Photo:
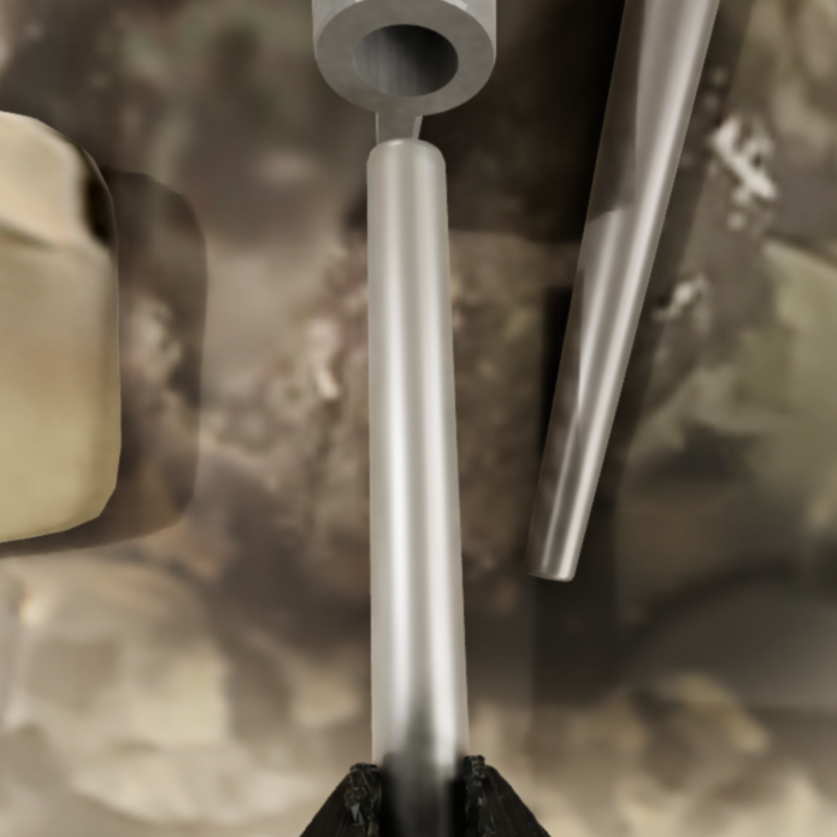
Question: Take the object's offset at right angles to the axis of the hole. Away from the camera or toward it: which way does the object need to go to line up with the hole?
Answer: toward

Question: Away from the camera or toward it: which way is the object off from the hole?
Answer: away

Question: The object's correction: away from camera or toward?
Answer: Toward the camera.
